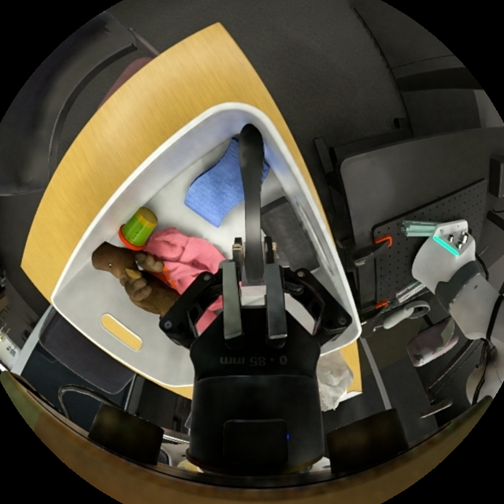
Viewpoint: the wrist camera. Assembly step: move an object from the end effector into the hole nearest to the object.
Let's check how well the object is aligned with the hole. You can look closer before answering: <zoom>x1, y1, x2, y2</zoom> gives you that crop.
<zoom>200, 210, 300, 310</zoom>
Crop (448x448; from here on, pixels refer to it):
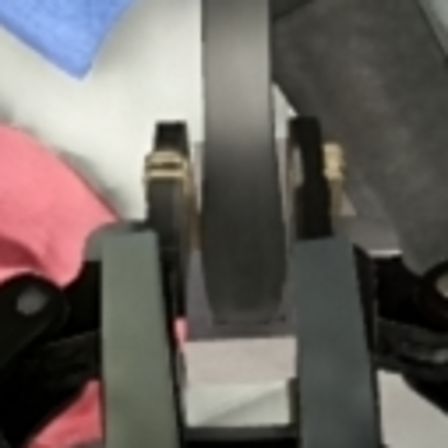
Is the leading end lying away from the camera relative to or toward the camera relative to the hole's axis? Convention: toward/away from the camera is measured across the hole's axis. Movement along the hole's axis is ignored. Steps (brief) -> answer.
Leading end at [245, 322], hole at [247, 320]
Gap along the axis ≈ 2.2 mm
Pushed straight in, it lands at [245, 328]
Its miss has a component of 8.3 px toward the camera
Scale that way ≈ 2.52 px/mm
Offset = 8.3 / 2.52 = 3.3 mm
So: toward
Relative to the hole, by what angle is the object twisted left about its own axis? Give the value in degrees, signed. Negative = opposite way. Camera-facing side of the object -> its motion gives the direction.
+1
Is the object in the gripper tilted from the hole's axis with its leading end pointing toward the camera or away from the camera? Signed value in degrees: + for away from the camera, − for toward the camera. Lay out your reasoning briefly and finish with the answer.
If it were straight, the object would be seen about 48° from end-on
It's seen about 42° from end-on
Its back end leans 48 - 42 = 6° toward the camera, so its leading end points away from the camera
So: +6
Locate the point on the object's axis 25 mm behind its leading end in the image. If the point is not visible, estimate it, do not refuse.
[243, 252]
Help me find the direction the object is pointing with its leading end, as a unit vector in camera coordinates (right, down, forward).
[0.03, 0.78, 0.63]
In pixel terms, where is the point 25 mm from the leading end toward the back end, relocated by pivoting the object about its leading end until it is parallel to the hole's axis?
[241, 245]
